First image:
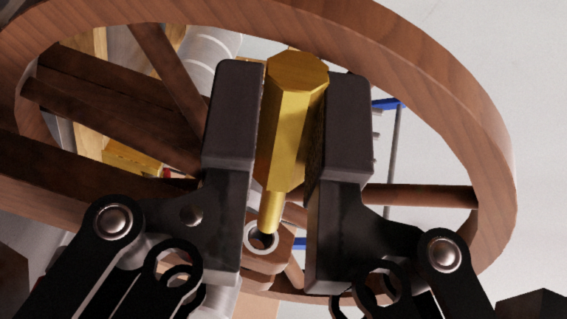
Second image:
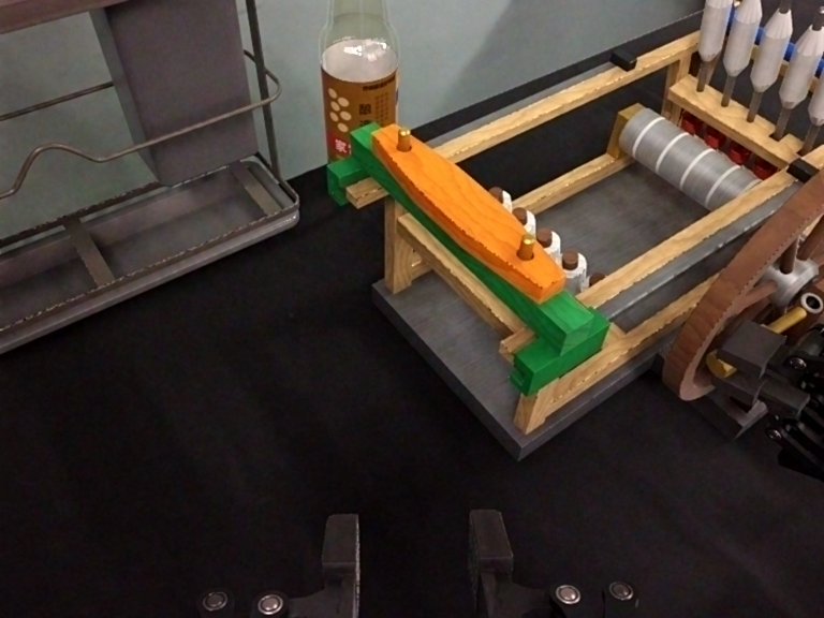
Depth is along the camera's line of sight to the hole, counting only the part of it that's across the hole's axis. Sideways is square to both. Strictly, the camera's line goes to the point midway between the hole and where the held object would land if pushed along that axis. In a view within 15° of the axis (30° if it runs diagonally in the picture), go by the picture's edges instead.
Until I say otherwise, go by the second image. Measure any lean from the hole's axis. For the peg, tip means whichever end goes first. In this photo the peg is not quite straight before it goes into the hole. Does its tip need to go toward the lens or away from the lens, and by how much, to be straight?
Away from the lens, 8°
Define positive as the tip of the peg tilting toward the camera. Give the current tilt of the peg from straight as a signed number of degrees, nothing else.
8
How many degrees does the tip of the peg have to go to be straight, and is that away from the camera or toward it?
8°, away from the camera
